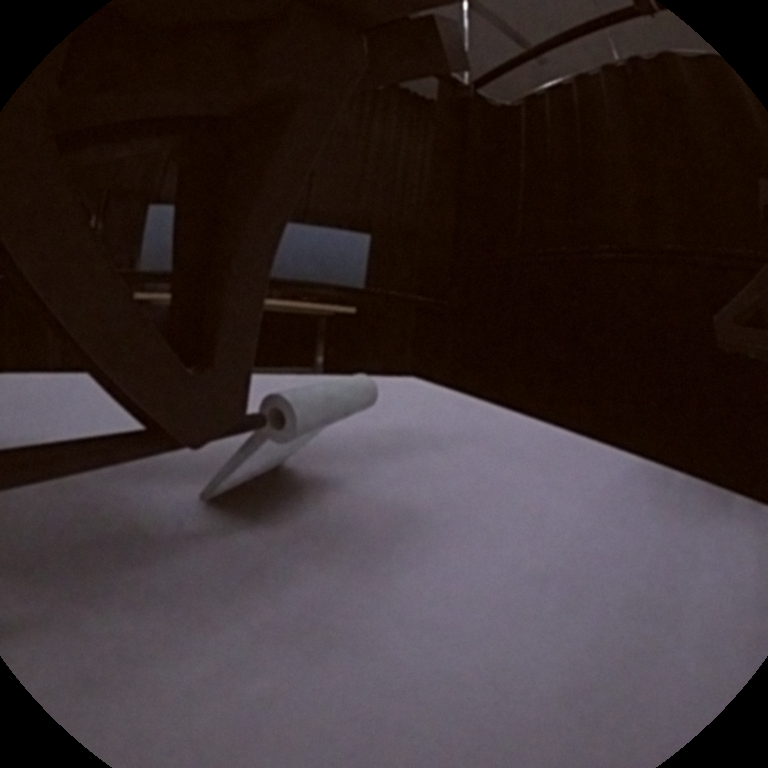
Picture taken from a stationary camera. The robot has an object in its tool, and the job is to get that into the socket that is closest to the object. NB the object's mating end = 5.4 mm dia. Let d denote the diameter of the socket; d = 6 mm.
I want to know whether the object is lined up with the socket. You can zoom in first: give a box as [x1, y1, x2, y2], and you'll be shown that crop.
[220, 370, 320, 470]
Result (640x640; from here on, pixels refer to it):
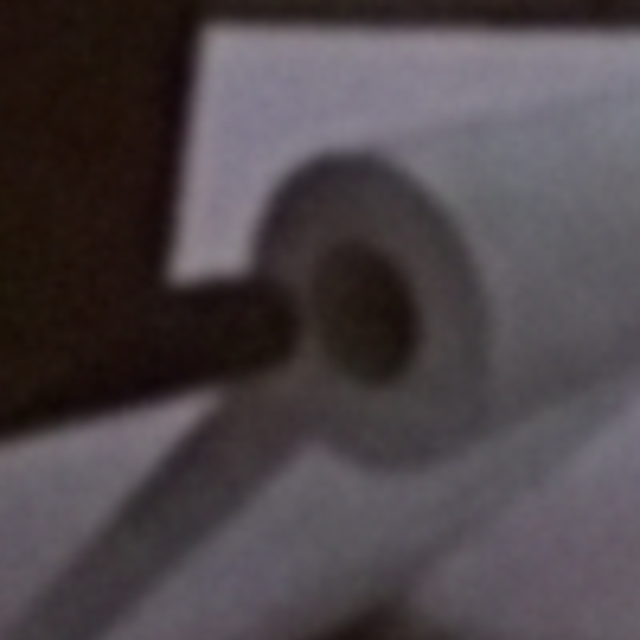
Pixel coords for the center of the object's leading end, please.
(290, 317)
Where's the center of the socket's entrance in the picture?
(363, 315)
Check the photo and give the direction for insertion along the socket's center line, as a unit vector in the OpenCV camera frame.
[0.40, -0.13, 0.91]
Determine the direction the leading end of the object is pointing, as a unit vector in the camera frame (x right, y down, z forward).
[0.48, -0.07, 0.87]
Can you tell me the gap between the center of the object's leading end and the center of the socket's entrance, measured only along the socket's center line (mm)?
4.0 mm
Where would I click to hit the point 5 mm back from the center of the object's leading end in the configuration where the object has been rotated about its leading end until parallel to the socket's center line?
(197, 346)
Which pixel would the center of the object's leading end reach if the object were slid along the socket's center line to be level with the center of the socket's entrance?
(359, 296)
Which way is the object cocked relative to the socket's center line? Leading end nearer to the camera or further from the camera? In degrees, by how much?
Nearer, 4°
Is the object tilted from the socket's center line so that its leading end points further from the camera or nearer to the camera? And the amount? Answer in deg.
Nearer, 4°
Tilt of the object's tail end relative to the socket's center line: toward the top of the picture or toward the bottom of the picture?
Up
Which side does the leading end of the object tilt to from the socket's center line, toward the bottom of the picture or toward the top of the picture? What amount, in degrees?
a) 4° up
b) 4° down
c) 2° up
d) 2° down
b
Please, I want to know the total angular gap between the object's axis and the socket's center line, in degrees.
6°
